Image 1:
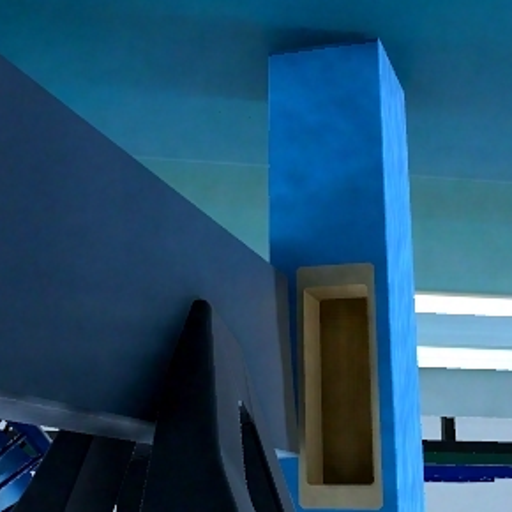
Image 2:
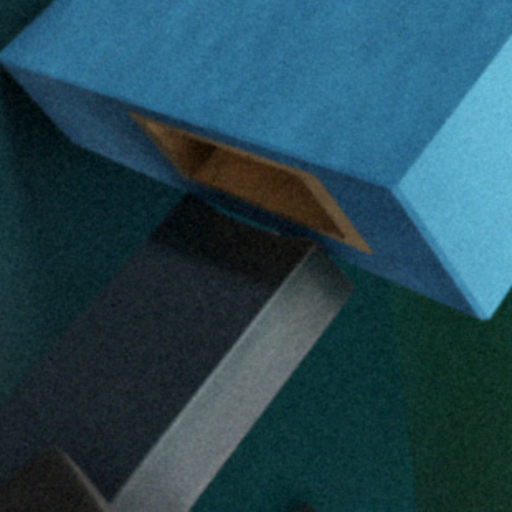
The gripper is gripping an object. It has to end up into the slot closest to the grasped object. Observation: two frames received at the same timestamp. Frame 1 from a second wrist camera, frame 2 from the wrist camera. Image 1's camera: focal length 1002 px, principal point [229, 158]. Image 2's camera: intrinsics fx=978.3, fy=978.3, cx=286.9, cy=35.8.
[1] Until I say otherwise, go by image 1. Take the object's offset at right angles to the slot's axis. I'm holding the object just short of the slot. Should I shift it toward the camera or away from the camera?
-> I should shift it toward the camera.
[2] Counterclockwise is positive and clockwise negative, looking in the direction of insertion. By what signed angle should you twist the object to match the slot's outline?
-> -4°
